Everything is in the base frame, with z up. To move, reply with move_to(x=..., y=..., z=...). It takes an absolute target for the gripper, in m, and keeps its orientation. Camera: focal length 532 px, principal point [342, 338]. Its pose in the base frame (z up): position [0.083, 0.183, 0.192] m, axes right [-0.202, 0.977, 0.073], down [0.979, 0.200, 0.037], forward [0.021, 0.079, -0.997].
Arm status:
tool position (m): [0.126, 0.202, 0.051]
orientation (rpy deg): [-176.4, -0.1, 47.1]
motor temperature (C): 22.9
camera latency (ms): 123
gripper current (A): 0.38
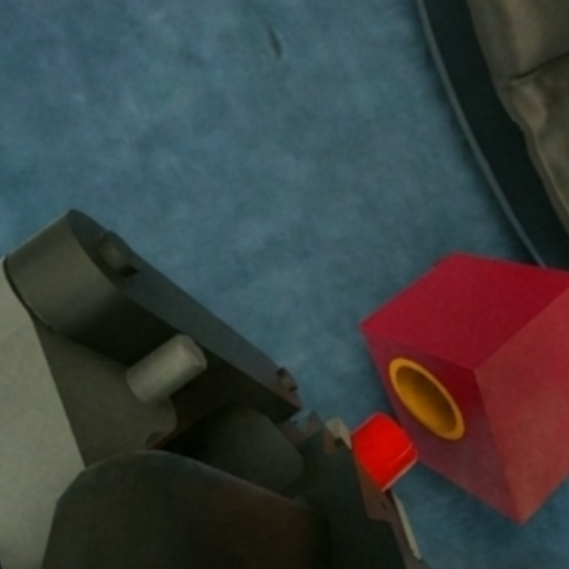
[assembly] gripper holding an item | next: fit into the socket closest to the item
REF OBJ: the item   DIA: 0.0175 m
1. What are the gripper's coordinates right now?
[0.126, 0.202, 0.051]
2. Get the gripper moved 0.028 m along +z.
move_to(x=0.126, y=0.202, z=0.079)
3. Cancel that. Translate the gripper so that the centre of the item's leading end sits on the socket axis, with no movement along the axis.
move_to(x=0.120, y=0.200, z=0.060)
